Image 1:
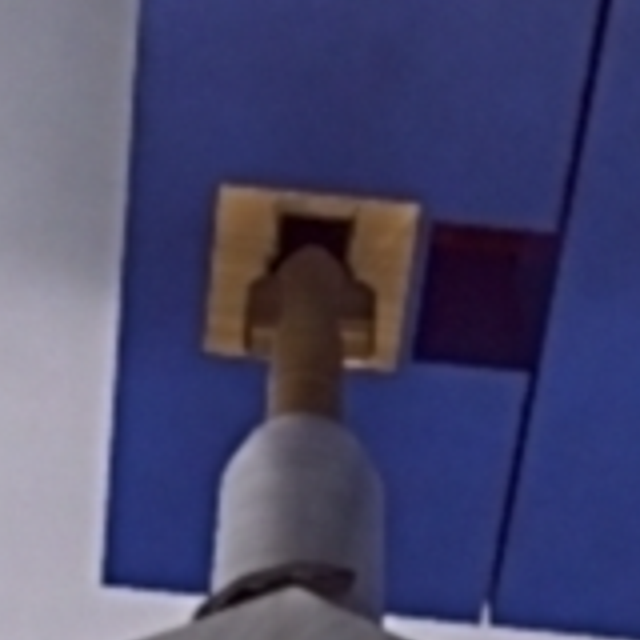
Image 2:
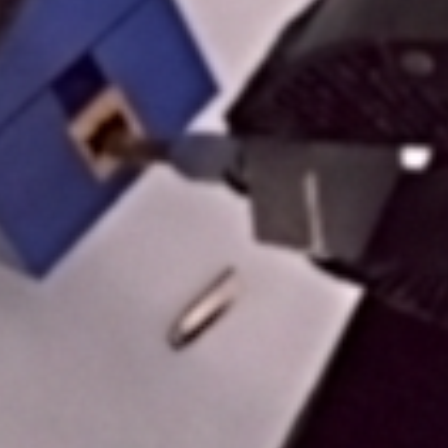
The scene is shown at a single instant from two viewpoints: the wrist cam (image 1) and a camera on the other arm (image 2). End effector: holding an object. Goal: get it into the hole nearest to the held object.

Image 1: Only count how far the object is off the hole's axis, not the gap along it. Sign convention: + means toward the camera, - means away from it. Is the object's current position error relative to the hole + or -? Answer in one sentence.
The error is +.
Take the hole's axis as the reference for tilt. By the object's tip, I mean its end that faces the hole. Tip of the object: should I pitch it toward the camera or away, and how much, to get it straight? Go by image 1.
Away, 6°
